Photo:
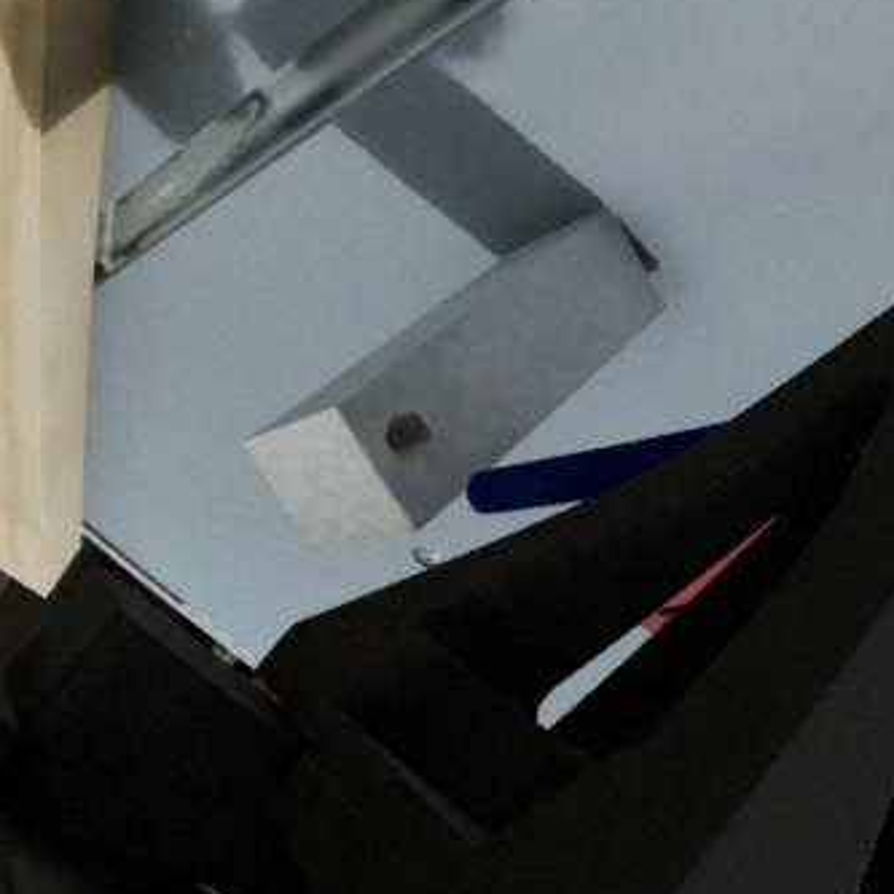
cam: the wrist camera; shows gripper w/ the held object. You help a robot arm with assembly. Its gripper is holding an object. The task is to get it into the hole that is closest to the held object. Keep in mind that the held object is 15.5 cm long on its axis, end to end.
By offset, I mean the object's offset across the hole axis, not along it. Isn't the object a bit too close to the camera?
No
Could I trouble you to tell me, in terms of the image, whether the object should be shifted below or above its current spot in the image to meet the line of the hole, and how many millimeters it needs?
Above, 10 mm
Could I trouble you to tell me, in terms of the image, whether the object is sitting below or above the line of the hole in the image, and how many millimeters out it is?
Below, 10 mm
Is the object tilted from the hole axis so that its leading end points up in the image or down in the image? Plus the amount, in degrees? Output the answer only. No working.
3.9 deg up
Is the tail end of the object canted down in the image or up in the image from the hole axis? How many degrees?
3.9 deg down
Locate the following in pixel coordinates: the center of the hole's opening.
(409, 438)
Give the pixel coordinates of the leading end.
(478, 494)
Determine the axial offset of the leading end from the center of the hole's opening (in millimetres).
7
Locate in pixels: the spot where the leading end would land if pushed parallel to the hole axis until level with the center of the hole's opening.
(445, 502)
